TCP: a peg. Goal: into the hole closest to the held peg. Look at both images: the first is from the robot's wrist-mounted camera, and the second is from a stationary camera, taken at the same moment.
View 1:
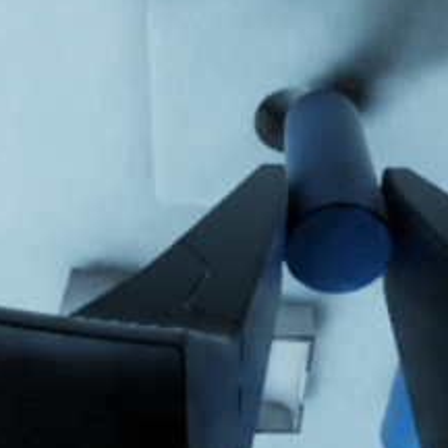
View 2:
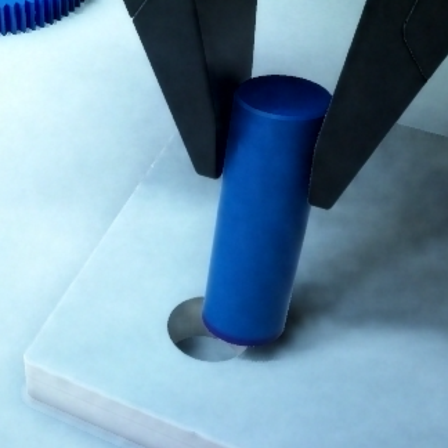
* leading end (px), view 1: x=322, y=124
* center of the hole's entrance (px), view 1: x=293, y=121
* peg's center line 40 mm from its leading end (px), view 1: x=335, y=220
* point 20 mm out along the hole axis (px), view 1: x=298, y=177
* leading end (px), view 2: x=242, y=320
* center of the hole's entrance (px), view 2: x=209, y=327
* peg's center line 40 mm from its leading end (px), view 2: x=275, y=143
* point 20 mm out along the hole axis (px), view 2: x=220, y=261
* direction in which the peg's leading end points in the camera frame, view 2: [0.01, 0.78, 0.62]
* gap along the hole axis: 3.5 mm
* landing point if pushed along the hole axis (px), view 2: x=240, y=331
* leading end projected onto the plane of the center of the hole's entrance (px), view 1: x=321, y=115

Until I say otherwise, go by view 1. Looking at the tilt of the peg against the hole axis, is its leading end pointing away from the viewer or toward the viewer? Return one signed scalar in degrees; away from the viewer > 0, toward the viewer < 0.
10.5

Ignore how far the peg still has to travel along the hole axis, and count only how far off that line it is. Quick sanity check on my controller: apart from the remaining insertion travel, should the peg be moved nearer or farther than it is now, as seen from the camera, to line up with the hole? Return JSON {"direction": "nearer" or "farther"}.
{"direction": "farther"}

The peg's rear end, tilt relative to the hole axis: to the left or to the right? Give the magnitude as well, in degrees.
left, 1.1°

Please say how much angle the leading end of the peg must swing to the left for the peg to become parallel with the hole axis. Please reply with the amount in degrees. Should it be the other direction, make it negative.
1.1
